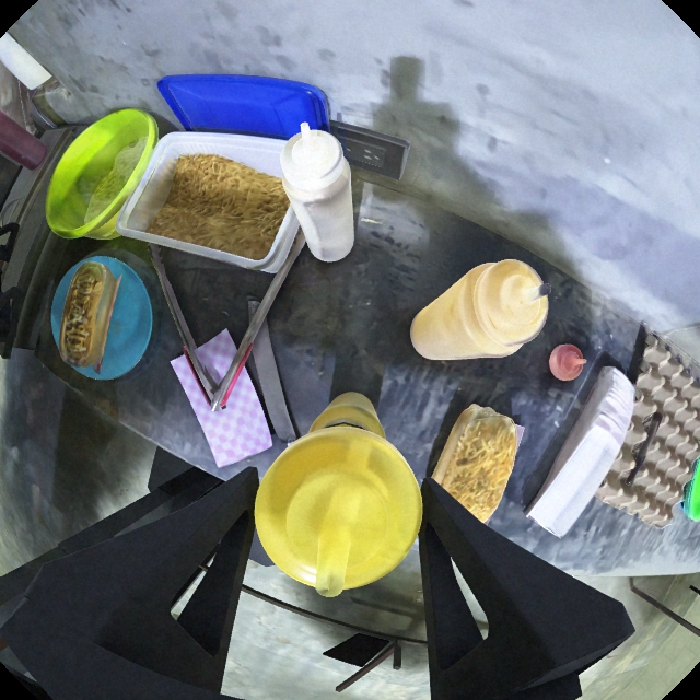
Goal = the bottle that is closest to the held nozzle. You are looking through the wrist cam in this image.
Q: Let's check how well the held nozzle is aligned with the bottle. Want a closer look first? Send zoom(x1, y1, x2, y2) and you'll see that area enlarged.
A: zoom(140, 290, 520, 670)
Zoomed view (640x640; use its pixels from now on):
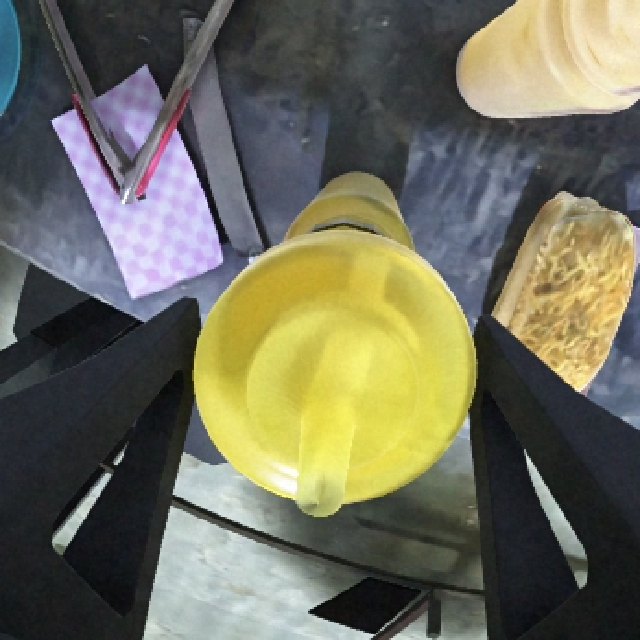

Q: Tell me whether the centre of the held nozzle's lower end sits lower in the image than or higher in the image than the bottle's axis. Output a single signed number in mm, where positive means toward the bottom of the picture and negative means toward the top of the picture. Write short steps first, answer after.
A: Leading end at (336, 358), bottle at (344, 281)
Gap along the axis ≈ 112.2 mm
Pushed straight on, it lands at (352, 248)
Its miss has a component of 33.4 px toward the top of the picture
Scale that way ≈ 2.32 px/mm
Offset = 33.4 / 2.32 = 14.4 mm
=> -14.4

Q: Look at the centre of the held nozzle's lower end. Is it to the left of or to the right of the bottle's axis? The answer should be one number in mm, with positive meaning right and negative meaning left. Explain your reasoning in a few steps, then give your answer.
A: Leading end at (336, 358), bottle at (344, 281)
Gap along the axis ≈ 112.2 mm
Pushed straight on, it lands at (352, 248)
Its miss has a component of 8.9 px right
Scale that way ≈ 2.44 px/mm
Offset = 8.9 / 2.44 = 3.6 mm
=> 3.6

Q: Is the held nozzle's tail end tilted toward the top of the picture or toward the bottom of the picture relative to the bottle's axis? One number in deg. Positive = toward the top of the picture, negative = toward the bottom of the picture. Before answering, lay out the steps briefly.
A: Leading end at (336, 358)
50 mm back along its center line: (321, 486)
If it were straight, that would be at (312, 506)
The difference has a component of 20.3 px toward the top of the picture
At about 5.76 px/mm, that's 20.3 / 5.76 = 3.5 mm
Its tail end leans asin(3.5 / 50) = 4° that way, so its leading end points toward the bottom of the picture
=> 4
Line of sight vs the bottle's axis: 16°
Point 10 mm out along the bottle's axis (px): (342, 288)
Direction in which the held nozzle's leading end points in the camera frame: [0.00, 0.13, 0.99]
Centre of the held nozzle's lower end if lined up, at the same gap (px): (319, 415)
